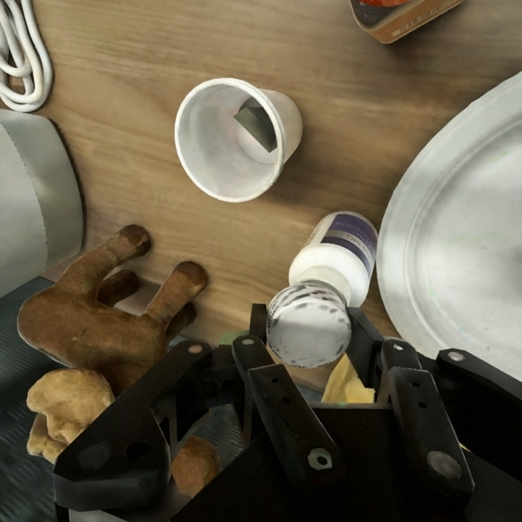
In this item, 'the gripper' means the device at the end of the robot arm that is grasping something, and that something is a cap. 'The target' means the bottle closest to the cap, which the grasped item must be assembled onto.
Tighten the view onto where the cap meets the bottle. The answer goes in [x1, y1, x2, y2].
[240, 220, 390, 370]
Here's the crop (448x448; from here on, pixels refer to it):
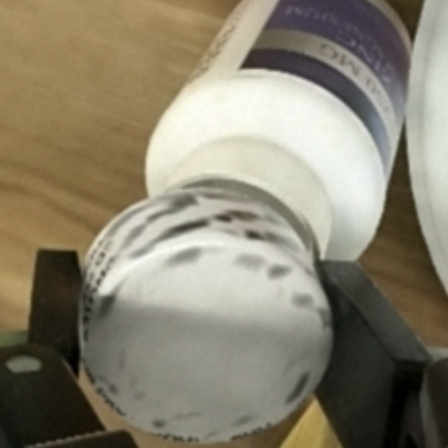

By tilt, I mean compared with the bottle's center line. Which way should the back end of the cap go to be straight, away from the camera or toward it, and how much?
Away from the camera, 12 degrees.

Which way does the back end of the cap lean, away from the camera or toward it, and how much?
Toward the camera, 12 degrees.

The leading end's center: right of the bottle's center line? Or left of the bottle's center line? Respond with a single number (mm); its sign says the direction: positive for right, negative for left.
-3

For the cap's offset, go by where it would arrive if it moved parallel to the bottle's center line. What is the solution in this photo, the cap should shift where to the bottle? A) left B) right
B

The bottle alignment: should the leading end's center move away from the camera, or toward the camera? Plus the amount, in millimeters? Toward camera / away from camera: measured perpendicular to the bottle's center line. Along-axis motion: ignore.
toward, 2 mm

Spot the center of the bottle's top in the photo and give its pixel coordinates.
(231, 249)

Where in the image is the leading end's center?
(193, 285)

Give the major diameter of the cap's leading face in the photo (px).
229 px

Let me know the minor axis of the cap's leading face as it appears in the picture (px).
192 px

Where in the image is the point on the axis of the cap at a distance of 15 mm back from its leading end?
(205, 338)

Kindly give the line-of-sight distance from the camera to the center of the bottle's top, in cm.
17.8 cm

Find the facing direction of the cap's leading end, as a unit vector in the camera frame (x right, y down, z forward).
[0.00, -0.40, 0.92]

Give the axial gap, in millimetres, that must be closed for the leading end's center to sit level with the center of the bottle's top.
11 mm

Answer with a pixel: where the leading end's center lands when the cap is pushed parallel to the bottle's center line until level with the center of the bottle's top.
(211, 247)

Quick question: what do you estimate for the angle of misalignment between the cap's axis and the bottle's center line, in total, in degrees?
23°
